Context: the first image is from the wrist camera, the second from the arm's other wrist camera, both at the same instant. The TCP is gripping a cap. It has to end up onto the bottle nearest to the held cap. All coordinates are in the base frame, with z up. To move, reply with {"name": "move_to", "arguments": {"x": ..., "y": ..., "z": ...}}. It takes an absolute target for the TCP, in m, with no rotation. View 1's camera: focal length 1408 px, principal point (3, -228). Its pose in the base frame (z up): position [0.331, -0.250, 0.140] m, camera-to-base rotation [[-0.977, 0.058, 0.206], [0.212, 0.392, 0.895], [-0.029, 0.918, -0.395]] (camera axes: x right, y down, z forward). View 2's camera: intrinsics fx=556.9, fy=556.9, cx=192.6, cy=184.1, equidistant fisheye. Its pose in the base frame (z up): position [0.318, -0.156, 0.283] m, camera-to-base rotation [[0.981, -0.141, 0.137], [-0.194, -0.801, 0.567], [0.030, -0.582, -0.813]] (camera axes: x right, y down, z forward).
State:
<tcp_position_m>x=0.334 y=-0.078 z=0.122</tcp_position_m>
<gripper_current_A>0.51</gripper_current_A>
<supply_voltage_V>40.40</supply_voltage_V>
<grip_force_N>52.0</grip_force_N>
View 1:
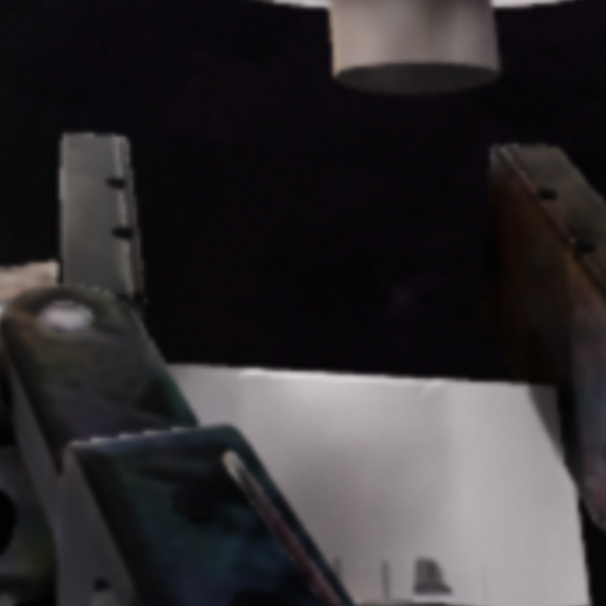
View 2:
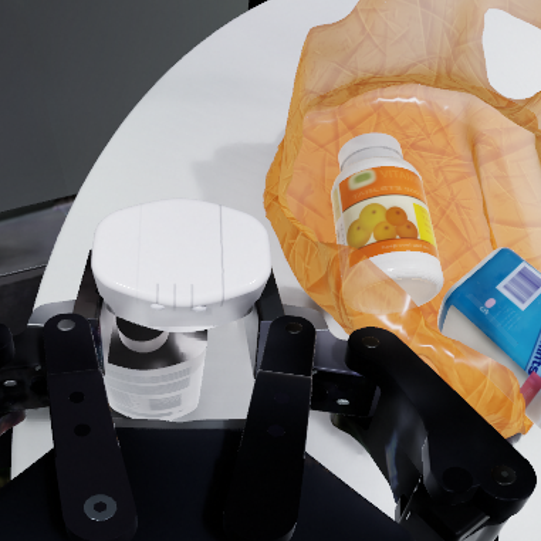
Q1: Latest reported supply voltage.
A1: 40.40 V

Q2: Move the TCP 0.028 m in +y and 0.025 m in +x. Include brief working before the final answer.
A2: Now at x=0.334 y=-0.078 z=0.122
Move by x=0.025 y=0.028 z=0.000
x: 0.334 + 0.025 = 0.359
y: -0.078 + 0.028 = -0.050
z: 0.122 + 0.000 = 0.122
Answer: {"name": "move_to", "arguments": {"x": 0.359, "y": -0.050, "z": 0.122}}
